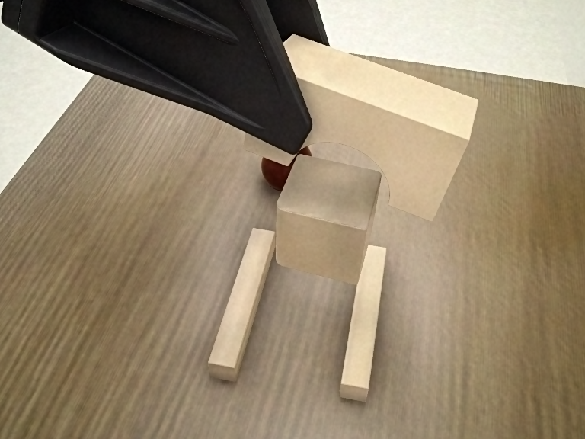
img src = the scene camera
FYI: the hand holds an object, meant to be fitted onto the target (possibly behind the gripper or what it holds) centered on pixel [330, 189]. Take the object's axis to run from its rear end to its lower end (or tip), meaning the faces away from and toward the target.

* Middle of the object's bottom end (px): (347, 163)
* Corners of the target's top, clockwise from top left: (298, 152), (384, 171), (366, 229), (273, 207)
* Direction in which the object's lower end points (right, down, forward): [-0.22, 0.77, 0.60]
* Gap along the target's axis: 10.6 mm
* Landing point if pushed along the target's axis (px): (344, 187)
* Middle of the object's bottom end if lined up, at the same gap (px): (332, 165)
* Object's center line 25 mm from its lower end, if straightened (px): (354, 99)
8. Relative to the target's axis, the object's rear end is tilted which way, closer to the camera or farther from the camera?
Farther
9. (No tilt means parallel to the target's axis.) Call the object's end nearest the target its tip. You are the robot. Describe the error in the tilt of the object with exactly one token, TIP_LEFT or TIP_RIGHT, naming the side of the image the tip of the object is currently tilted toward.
TIP_LEFT
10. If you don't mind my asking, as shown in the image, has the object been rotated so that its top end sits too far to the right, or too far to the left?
Its top end sits 10° too far to the right.
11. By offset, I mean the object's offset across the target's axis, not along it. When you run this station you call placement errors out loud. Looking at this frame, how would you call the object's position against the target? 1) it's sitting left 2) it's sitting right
2
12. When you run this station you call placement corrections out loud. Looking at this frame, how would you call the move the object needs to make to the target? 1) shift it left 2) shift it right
1
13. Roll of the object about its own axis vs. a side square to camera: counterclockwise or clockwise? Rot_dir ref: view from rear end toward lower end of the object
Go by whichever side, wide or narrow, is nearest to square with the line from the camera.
Clockwise
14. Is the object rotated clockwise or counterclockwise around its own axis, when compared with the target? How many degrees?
Clockwise, 3°
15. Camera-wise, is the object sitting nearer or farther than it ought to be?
farther
